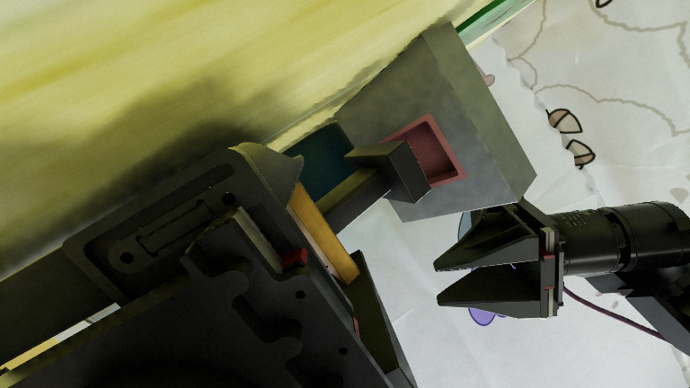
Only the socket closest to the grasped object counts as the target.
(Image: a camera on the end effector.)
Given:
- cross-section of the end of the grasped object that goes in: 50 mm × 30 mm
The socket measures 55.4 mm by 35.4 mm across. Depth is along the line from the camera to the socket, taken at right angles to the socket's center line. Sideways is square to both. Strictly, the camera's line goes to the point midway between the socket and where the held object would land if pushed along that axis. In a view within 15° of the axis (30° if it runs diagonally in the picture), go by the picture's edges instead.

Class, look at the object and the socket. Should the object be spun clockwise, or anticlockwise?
anticlockwise
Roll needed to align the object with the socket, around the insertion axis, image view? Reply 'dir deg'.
ccw 11
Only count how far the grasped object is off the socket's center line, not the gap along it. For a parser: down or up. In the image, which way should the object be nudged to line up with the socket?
down
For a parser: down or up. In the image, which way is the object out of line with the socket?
up
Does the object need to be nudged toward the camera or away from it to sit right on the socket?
Away from it
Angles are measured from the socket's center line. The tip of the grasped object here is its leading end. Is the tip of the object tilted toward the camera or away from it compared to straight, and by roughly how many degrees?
Toward the camera, 14°
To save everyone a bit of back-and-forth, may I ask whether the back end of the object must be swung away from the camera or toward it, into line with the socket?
Toward
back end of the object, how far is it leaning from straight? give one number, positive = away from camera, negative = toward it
+14°
